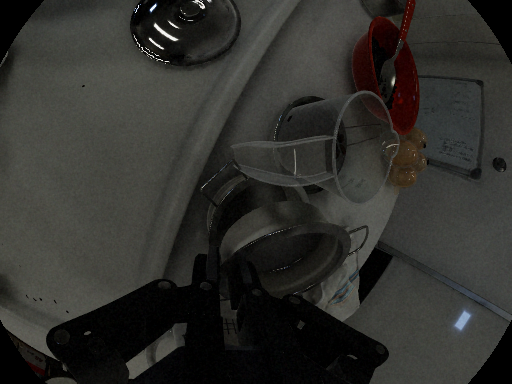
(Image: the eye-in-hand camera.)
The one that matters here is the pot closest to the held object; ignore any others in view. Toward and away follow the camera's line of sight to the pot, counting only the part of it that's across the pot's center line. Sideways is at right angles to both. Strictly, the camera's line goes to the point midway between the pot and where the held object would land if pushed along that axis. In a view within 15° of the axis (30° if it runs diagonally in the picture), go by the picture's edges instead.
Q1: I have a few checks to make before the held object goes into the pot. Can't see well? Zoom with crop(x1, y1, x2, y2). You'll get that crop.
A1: crop(160, 110, 370, 320)
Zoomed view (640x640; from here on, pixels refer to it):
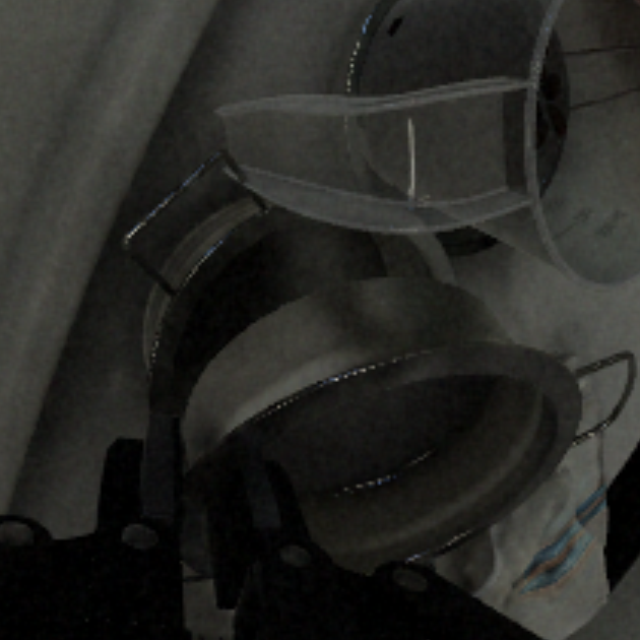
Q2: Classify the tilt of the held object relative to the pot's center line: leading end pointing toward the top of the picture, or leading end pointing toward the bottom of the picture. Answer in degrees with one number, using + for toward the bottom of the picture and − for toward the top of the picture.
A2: -21
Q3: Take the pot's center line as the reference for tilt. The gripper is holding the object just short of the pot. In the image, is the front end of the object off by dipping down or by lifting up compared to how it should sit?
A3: up
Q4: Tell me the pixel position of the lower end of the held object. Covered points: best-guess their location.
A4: (351, 403)
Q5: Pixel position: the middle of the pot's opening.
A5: (324, 367)
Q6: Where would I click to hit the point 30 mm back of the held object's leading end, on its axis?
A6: (389, 502)
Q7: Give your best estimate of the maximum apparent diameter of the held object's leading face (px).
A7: 329 px
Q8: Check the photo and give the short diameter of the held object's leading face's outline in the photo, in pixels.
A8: 198 px
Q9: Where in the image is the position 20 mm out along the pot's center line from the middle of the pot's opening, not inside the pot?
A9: (362, 401)
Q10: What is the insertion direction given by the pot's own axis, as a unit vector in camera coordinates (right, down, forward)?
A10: [-0.44, -0.27, 0.86]
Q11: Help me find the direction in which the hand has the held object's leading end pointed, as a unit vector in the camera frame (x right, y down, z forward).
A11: [-0.22, -0.58, 0.78]
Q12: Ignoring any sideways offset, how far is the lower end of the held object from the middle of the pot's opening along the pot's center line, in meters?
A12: 0.0174 m
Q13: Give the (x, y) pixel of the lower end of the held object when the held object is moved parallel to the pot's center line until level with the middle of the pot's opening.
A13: (318, 374)
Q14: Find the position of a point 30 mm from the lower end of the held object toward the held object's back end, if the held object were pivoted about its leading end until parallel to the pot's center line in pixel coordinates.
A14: (421, 466)
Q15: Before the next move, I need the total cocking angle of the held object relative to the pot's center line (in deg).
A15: 22°
